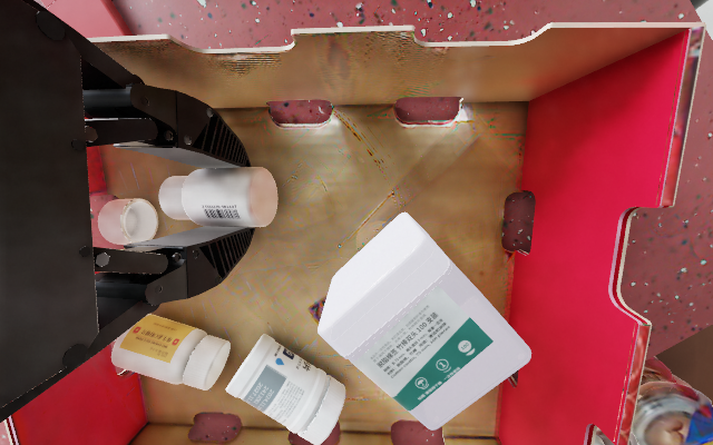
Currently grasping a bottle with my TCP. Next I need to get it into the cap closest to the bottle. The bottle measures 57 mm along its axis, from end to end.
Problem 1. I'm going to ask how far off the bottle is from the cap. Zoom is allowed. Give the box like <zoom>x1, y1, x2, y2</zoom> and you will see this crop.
<zoom>20, 10, 370, 360</zoom>
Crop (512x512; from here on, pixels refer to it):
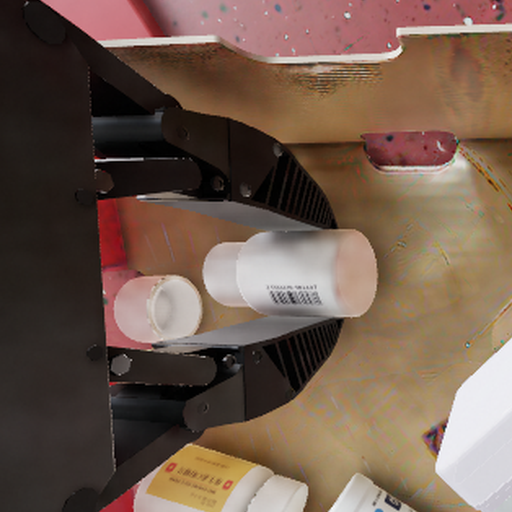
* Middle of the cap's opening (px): (177, 309)
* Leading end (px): (230, 274)
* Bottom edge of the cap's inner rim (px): (178, 338)
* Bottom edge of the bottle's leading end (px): (232, 306)
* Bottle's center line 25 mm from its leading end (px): (284, 274)
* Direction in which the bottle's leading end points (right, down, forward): [-0.98, -0.01, 0.20]
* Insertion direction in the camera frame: [-1.00, 0.01, 0.06]
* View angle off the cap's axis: 49°
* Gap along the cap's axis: 34.4 mm
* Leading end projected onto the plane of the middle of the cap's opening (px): (151, 275)
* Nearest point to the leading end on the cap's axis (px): (251, 308)
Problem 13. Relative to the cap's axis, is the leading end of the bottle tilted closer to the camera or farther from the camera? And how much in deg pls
8° farther
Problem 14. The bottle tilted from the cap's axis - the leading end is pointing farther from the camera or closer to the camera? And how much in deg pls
8° farther
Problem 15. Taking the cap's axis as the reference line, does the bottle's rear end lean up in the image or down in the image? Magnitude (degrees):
1° down
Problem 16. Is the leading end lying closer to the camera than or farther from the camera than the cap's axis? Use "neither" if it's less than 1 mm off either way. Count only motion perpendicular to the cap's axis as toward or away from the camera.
Closer
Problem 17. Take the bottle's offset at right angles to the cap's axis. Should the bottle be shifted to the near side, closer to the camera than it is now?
No
